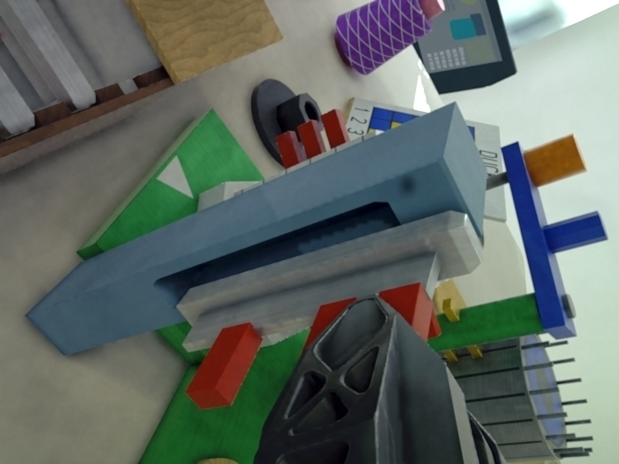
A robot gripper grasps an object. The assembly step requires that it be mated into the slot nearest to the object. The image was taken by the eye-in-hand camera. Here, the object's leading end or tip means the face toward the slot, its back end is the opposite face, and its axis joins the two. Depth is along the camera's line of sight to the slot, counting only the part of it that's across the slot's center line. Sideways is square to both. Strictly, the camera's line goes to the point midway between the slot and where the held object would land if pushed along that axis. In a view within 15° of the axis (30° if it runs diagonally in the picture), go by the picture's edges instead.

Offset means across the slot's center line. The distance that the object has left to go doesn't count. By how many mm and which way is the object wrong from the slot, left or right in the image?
12.7 mm right

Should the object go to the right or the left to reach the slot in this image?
The left

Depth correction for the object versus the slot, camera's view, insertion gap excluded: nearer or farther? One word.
farther

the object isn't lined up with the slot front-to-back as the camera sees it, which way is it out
forward, toward the camera

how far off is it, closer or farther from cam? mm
closer, 13.2 mm
